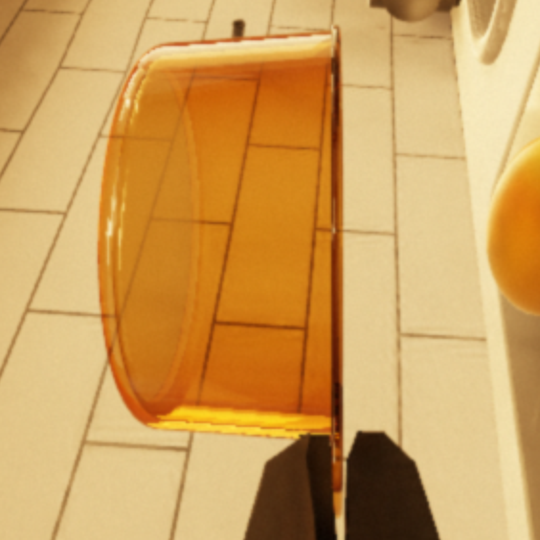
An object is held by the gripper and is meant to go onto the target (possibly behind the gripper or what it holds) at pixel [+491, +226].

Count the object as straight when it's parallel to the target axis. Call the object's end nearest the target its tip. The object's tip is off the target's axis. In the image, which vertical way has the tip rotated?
Up
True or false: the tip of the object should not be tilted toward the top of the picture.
True
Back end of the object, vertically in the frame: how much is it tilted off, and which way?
4°, down
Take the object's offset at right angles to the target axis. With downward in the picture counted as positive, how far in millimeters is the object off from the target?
+2.9 mm
